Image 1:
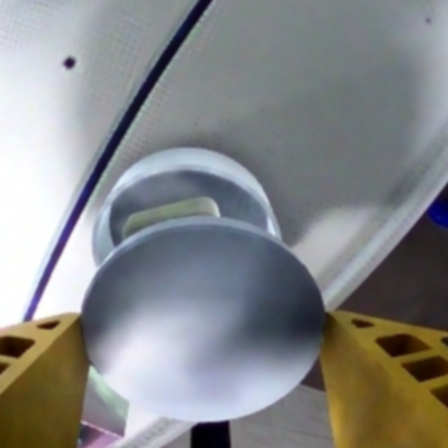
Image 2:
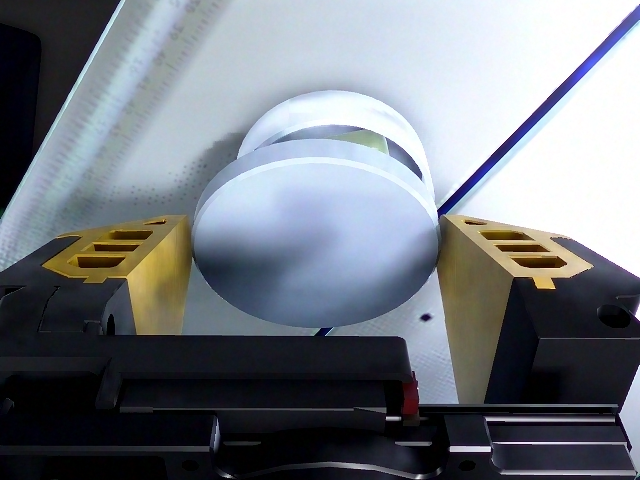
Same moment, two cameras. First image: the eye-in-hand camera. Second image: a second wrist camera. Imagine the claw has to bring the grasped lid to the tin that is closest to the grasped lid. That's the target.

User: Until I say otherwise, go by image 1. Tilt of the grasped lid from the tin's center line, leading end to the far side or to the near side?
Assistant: Far side
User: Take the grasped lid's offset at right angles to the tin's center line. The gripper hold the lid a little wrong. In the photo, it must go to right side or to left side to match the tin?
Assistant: Left side
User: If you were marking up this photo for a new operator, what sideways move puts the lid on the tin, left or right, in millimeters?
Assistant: Left, 6.0 mm
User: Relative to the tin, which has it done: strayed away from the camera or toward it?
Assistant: away
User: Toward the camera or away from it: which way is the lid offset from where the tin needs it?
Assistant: Away
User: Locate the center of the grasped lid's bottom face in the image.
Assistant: (203,329)
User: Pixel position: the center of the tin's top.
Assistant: (185,257)
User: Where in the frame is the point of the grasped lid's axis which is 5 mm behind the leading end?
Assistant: (203,339)
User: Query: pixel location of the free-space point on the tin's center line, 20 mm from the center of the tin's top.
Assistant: (183,295)
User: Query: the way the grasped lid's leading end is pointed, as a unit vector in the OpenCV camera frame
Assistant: [-0.01, -0.26, 0.97]
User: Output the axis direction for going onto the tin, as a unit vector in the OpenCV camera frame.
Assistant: [-0.01, -0.42, 0.91]
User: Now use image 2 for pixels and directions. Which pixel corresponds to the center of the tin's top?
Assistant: (332,210)
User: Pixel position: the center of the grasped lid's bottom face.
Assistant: (316,234)
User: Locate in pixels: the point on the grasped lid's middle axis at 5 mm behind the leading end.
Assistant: (316,247)
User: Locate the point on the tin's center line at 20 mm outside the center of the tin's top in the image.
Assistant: (334,249)
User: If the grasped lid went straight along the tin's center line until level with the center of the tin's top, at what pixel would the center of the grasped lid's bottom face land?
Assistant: (315,187)
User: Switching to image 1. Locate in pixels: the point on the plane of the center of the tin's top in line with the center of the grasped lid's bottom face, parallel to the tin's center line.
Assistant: (202,278)
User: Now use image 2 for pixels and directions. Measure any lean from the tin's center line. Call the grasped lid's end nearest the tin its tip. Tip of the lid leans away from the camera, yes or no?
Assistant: No
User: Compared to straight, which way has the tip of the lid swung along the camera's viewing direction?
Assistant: Toward the camera
